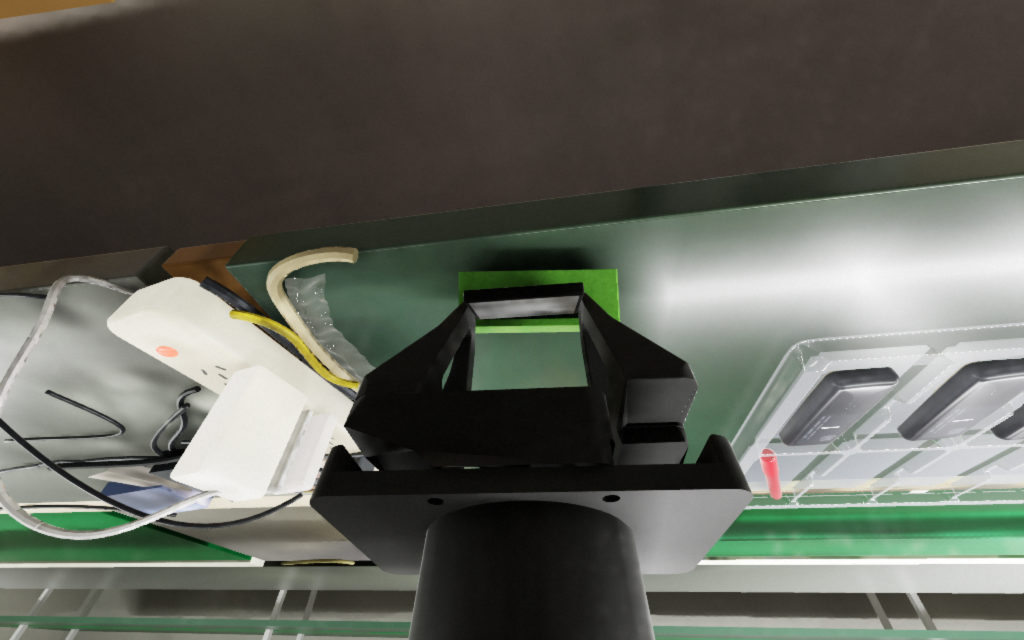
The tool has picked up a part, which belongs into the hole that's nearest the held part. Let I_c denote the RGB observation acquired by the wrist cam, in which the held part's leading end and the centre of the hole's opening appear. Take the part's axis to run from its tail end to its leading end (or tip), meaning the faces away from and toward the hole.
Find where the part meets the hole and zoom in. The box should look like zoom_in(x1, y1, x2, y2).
zoom_in(440, 200, 620, 380)
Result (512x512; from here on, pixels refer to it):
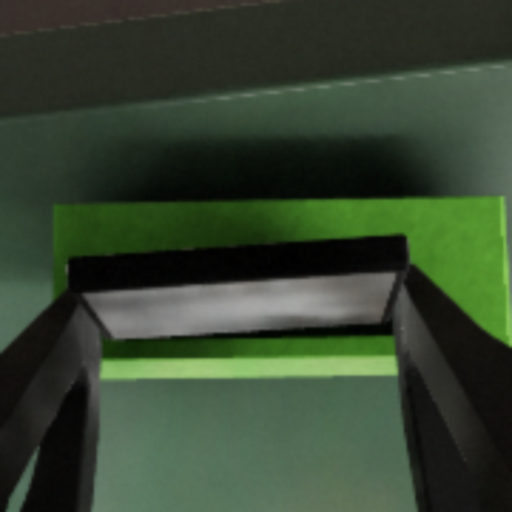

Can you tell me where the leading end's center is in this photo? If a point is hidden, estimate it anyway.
[246, 317]

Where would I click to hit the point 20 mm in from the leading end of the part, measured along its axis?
[240, 286]

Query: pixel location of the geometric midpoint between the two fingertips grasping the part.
[243, 301]

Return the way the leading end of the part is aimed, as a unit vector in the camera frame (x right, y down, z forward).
[0.08, 0.22, 0.97]

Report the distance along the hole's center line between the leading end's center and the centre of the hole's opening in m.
Unclear when looking along the axis: about 0.0000 to 0.0110 m. A look from the side would help.

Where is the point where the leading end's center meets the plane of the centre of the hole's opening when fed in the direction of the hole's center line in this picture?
[245, 319]

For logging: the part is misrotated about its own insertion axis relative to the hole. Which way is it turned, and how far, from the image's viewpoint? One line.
counterclockwise 2.2 degrees

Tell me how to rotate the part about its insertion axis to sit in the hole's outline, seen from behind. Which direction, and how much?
Clockwise, 2.2 degrees

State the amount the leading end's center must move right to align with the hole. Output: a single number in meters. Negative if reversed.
0.0020

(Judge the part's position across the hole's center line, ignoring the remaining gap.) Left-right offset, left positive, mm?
2.0 mm

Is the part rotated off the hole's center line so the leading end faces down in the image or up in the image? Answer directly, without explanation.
down

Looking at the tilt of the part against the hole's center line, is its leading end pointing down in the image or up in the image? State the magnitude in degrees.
3.8° down

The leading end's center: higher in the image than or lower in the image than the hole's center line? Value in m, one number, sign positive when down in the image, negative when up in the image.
0.0009

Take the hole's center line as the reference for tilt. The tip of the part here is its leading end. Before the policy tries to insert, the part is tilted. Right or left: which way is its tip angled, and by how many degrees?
Right, 3.3 degrees
